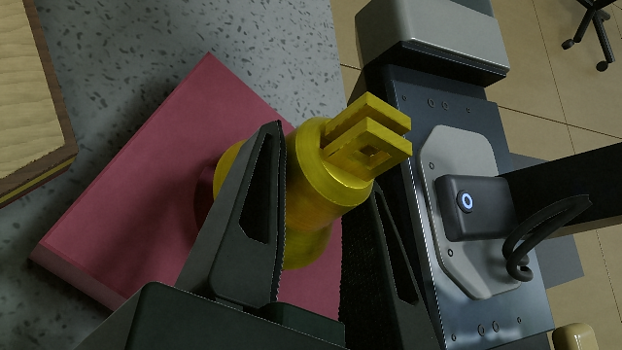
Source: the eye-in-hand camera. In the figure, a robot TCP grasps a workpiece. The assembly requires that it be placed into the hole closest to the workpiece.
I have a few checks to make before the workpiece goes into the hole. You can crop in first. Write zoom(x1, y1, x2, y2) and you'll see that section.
zoom(100, 0, 440, 340)
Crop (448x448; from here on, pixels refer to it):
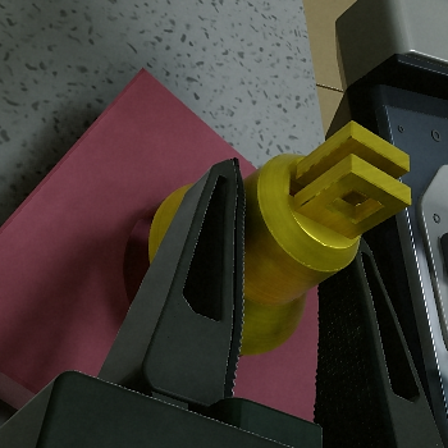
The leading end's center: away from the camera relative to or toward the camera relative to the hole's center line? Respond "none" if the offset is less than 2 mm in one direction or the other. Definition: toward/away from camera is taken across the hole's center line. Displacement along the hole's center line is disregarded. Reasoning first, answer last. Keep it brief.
Leading end at (233, 264), hole at (207, 275)
Gap along the axis ≈ 17.2 mm
Pushed straight in, it lands at (205, 277)
Its miss has a component of 2.6 px toward the camera
Scale that way ≈ 2.76 px/mm
Offset = 2.6 / 2.76 = 0.9 mm
=> none
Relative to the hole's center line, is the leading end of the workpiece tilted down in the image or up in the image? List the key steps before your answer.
Leading end at (233, 264)
50 mm back along its center line: (350, 184)
If it were straight, that would be at (347, 211)
The difference has a component of 23.6 px up in the image
At about 4.37 px/mm, that's 23.6 / 4.37 = 5.4 mm
Its rear end leans asin(5.4 / 50) = 6° that way, so its leading end points down in the image
=> Down
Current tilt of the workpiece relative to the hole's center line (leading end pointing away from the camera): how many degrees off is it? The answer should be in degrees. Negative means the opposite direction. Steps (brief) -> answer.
If it were straight, the workpiece would be seen about 34° from end-on
It's seen about 41° from end-on
Its rear end leans 41 - 34 = 7° away from the camera, so its leading end points toward the camera
=> -7
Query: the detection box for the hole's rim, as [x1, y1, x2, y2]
[123, 193, 278, 364]
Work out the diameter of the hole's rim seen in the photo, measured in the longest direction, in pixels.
175
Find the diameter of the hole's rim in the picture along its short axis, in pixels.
150
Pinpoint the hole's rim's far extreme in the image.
(269, 246)
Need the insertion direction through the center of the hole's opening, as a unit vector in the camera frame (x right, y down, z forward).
[-0.57, 0.28, 0.77]
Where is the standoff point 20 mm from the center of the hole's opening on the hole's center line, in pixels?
(240, 259)
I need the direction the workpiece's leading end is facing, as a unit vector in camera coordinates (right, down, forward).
[-0.59, 0.41, 0.70]
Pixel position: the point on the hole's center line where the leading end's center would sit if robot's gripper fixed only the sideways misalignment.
(235, 262)
